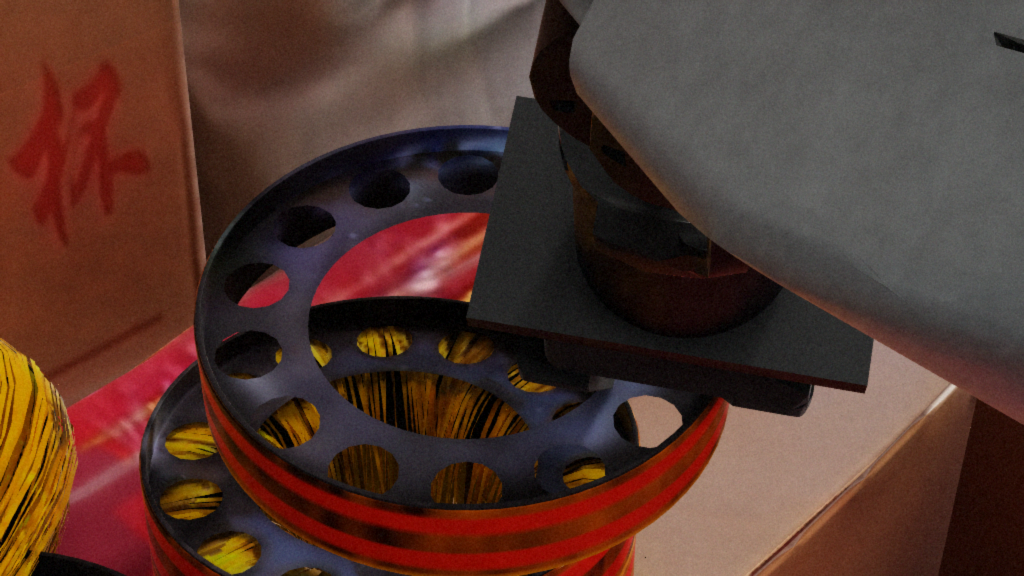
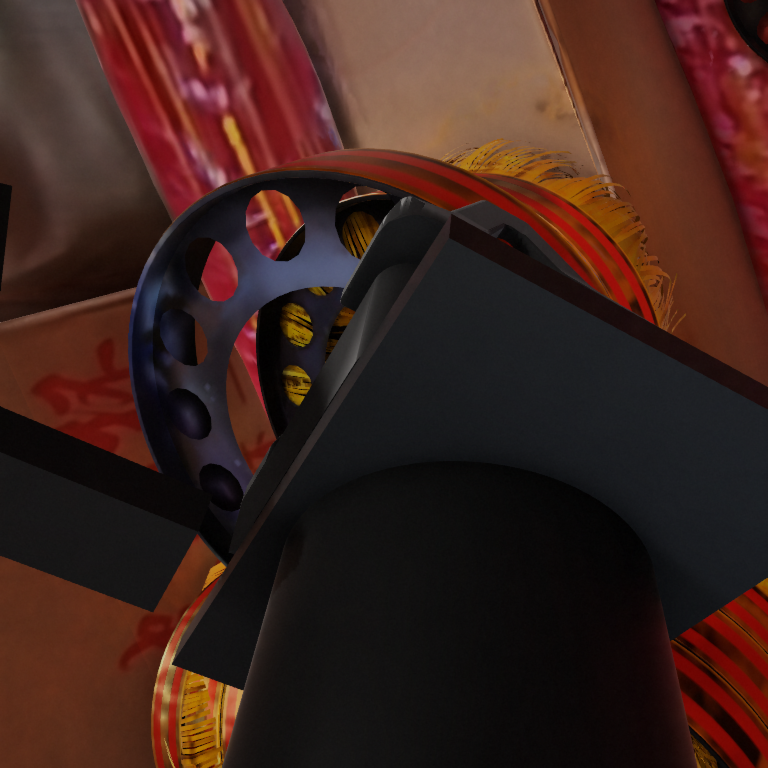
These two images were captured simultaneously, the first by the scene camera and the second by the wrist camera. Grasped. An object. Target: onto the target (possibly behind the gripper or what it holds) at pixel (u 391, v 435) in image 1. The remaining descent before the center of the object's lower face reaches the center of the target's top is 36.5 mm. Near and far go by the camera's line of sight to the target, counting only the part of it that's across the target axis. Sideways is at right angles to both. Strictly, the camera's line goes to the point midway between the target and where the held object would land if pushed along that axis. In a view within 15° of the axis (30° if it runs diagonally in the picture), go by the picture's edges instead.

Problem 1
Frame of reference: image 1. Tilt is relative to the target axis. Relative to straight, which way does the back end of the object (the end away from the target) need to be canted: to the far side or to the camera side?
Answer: Far side
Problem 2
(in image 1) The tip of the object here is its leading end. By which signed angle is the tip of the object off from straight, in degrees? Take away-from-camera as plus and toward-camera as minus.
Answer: +10°
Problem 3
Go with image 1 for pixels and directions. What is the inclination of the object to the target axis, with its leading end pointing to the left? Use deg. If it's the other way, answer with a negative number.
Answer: 0
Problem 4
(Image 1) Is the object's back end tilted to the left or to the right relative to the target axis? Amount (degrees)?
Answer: 0°
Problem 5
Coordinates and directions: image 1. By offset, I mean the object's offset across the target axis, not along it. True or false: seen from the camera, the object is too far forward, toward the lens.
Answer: True
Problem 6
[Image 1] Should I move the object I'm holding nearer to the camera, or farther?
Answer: I should move it farther.
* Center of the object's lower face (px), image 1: [467, 368]
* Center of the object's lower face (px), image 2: [386, 406]
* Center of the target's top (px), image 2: [401, 407]
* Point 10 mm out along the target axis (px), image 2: [386, 416]
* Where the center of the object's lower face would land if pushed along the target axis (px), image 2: [445, 372]
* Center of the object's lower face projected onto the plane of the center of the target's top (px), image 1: [468, 457]
